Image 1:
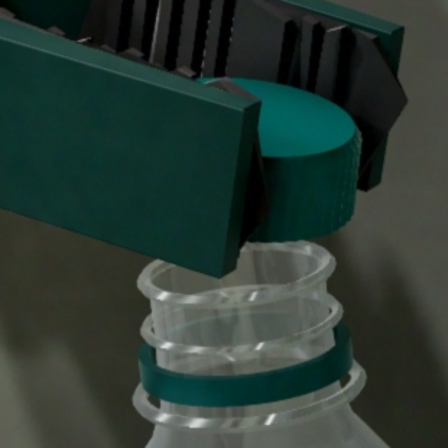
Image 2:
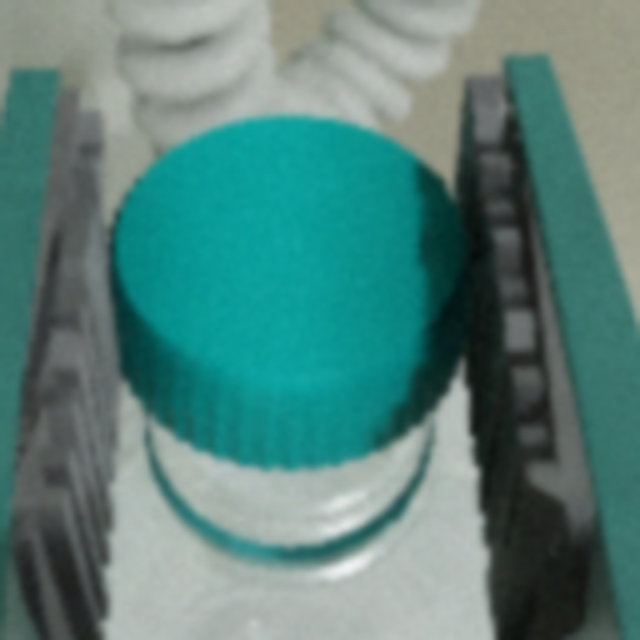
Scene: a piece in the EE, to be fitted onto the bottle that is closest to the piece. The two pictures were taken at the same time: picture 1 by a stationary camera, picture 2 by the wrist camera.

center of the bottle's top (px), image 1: (235, 266)
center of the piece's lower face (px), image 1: (239, 196)
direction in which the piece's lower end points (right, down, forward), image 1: [-0.09, 0.92, 0.38]
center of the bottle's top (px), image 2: (290, 381)
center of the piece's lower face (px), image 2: (289, 322)
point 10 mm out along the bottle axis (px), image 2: (291, 341)
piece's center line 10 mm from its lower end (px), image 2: (289, 251)
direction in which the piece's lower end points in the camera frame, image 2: [-0.01, 0.72, 0.70]
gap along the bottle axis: 10.2 mm
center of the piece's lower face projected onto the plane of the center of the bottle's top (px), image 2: (288, 364)
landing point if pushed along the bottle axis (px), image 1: (247, 266)
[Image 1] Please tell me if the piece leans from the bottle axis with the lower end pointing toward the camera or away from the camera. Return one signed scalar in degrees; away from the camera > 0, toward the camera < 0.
7
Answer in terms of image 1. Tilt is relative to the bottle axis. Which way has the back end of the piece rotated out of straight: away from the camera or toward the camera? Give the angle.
Toward the camera, 7°
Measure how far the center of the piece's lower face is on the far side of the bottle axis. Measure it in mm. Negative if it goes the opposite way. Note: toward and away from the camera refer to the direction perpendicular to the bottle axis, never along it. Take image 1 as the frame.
-0.9
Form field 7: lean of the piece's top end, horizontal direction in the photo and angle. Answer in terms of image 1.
Right, 12°
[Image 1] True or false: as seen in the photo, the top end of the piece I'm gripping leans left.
False
